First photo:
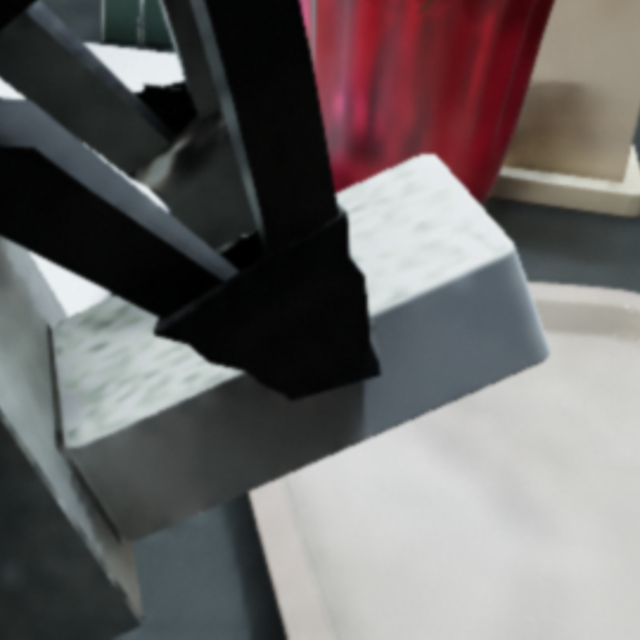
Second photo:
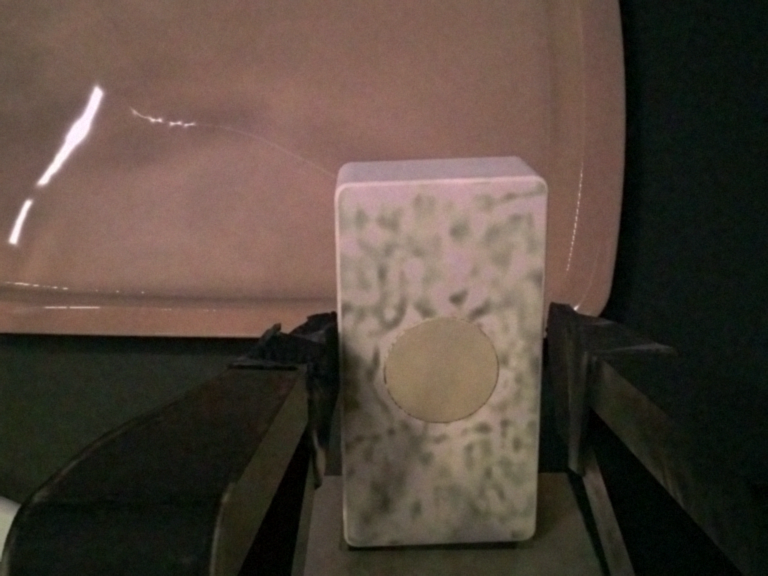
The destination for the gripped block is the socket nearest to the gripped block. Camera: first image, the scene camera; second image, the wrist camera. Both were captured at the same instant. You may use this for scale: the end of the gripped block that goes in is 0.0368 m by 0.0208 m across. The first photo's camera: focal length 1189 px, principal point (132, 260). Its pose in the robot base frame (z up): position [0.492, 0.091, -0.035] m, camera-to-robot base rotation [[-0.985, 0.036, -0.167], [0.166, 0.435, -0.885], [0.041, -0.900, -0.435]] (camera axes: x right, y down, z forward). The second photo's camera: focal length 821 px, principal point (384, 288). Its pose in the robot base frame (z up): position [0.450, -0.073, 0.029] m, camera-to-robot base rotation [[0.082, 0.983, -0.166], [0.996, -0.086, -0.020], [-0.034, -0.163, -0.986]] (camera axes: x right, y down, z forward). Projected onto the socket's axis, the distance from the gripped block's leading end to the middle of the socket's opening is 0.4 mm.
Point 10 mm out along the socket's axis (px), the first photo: (136, 401)
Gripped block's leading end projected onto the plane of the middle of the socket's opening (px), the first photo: (83, 430)
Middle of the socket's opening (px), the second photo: (433, 516)

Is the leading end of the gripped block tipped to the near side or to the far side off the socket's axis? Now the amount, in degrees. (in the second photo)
Near side, 1 deg

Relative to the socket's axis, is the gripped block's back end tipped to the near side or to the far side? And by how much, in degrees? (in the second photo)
Far side, 1 deg
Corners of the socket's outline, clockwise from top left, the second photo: (344, 488), (518, 485), (534, 548), (338, 551)
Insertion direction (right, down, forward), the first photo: [-0.89, 0.44, 0.12]
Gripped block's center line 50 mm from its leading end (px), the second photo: (433, 279)
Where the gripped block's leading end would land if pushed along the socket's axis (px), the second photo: (435, 515)
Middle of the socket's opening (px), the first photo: (81, 427)
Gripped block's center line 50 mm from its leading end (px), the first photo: (367, 300)

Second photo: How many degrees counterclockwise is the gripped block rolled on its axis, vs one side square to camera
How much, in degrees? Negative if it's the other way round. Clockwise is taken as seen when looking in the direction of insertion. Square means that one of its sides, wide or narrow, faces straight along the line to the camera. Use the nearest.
+4
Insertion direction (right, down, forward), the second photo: [0.02, 0.94, 0.33]
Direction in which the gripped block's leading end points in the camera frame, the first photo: [-0.90, 0.43, 0.11]
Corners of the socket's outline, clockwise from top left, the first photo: (46, 321), (102, 410), (121, 547), (55, 448)
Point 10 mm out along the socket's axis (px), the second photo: (433, 473)

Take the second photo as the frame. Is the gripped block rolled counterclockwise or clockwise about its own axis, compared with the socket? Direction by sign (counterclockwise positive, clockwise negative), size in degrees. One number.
+2
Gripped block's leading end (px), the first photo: (85, 429)

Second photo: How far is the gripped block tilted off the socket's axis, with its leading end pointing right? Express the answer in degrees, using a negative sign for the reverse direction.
0

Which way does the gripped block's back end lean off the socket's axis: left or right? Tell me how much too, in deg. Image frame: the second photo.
0 deg

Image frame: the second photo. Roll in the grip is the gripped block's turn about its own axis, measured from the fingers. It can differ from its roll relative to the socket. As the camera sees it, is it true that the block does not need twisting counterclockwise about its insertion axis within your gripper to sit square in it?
Yes

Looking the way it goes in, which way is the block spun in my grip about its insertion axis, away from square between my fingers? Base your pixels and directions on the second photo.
Counterclockwise
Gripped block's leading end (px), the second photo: (435, 514)
